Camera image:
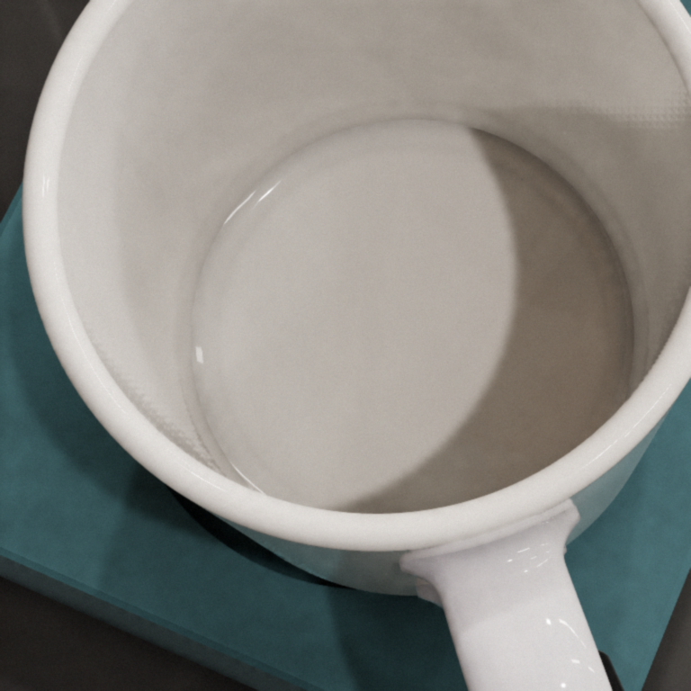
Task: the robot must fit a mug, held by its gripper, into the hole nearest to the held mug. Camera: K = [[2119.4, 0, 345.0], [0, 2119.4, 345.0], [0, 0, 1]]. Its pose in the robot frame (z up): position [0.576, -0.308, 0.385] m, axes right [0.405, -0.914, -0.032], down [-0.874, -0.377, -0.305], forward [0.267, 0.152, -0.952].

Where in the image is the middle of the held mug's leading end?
[413, 345]

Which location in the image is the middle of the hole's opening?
[369, 347]

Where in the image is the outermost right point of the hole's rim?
[615, 337]

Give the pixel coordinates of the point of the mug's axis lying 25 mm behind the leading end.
[406, 316]

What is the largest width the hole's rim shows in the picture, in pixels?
491

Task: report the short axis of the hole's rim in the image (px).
464

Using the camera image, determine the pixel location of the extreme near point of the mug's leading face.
[425, 596]

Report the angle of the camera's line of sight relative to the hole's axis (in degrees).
18

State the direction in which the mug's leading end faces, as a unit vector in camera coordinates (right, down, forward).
[0.08, 0.18, 0.98]

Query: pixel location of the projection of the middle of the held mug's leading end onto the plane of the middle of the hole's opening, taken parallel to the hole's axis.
[413, 367]

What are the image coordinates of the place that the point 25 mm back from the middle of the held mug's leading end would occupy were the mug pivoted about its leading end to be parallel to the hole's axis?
[413, 296]

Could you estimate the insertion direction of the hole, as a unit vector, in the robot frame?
[0.00, 0.00, -1.00]

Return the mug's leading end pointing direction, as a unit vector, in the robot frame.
[0.14, 0.01, -0.99]

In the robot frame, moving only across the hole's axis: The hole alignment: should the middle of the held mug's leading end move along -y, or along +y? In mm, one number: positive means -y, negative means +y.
-8.6

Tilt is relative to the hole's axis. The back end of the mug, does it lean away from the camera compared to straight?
No

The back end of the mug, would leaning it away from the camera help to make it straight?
Yes

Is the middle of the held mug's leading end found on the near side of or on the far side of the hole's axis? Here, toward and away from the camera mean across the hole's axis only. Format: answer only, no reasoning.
Near side

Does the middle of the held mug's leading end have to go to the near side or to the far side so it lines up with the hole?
Far side

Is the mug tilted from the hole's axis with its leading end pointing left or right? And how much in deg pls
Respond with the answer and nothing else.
3° right

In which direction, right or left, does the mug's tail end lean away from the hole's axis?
Left
